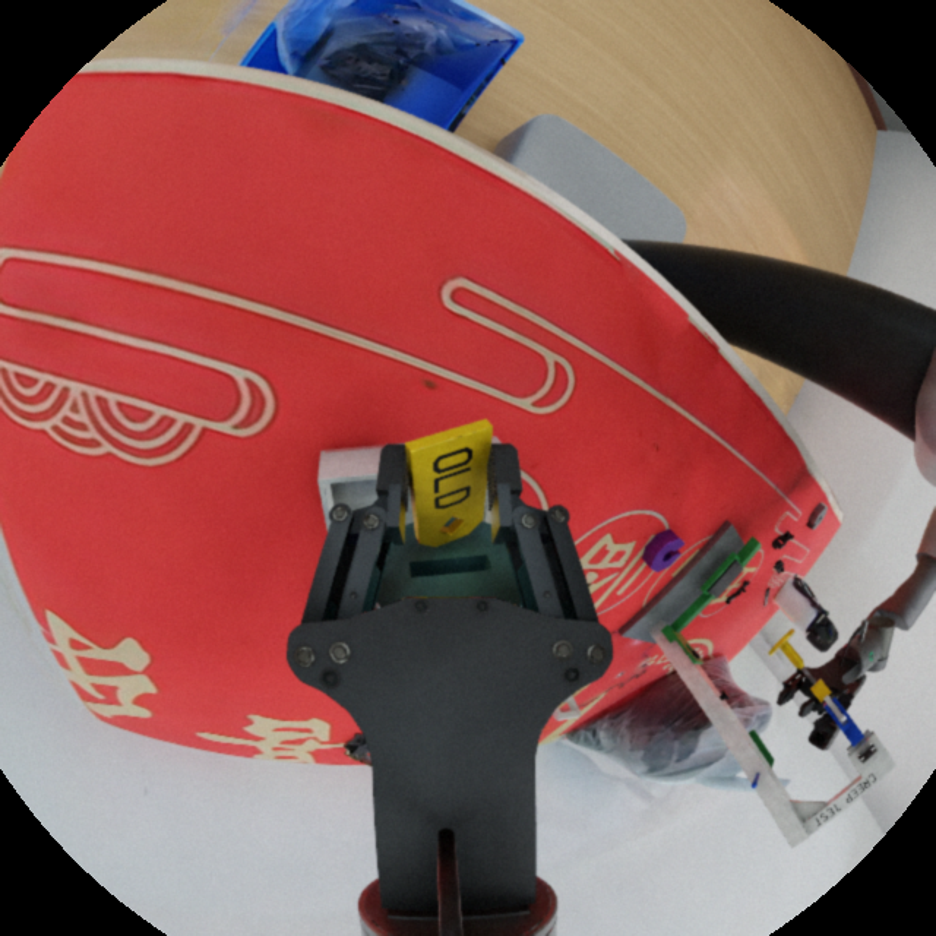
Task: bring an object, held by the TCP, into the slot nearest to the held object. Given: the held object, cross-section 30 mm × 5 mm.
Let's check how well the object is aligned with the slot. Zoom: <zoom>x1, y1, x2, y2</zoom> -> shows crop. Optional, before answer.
<zoom>340, 370, 590, 620</zoom>
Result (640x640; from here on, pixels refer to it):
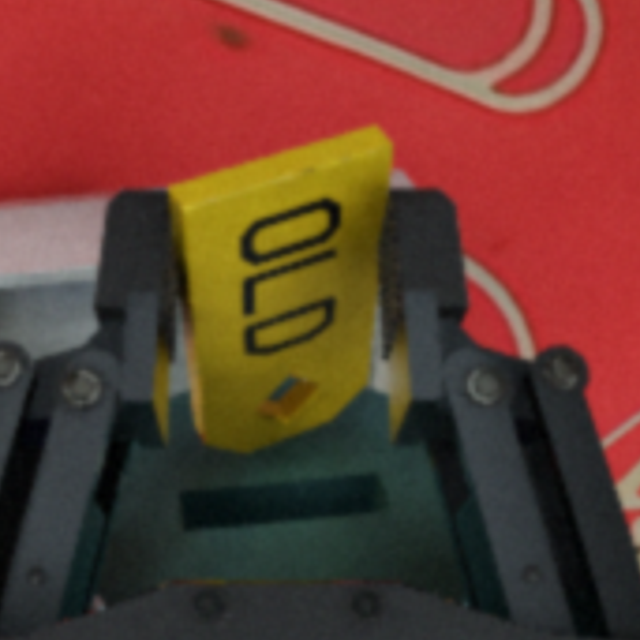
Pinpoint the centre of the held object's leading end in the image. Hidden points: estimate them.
[282, 427]
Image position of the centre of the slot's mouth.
[283, 501]
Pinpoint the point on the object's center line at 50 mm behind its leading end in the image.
[283, 215]
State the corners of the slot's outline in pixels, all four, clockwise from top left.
[178, 491], [378, 472], [390, 510], [182, 531]
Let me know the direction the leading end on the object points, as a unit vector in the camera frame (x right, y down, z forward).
[-0.04, 0.70, 0.71]
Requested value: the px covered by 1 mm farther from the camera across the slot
4.3
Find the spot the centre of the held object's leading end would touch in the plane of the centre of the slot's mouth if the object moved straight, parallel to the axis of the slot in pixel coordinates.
[282, 445]
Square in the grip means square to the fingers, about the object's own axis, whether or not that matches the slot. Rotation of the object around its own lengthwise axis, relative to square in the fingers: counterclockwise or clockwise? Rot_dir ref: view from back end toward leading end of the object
counterclockwise
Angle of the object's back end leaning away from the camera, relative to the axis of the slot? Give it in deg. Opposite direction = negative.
-14
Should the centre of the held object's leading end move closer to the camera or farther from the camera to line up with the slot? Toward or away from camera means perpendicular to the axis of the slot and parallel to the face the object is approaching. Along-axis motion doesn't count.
closer
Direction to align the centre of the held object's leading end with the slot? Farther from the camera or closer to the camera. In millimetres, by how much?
closer, 13.9 mm
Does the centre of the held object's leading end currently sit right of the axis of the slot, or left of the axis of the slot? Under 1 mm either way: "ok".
ok
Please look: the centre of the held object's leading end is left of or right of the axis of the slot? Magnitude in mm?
left, 0.1 mm
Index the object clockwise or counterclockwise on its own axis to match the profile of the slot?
clockwise
